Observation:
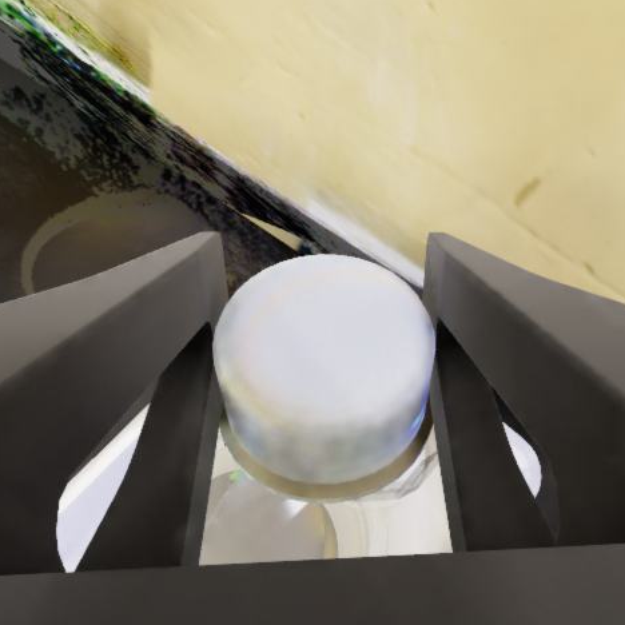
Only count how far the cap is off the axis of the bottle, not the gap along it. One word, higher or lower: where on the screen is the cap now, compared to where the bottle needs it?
lower

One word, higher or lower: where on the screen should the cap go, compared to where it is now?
higher

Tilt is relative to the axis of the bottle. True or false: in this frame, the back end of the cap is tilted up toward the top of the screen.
True

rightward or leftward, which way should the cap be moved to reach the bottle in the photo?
rightward

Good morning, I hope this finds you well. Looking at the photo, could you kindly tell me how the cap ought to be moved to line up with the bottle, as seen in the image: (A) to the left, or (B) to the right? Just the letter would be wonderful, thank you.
B

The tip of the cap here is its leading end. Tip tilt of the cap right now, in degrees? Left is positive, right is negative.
-12°

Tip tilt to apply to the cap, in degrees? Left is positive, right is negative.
+12°
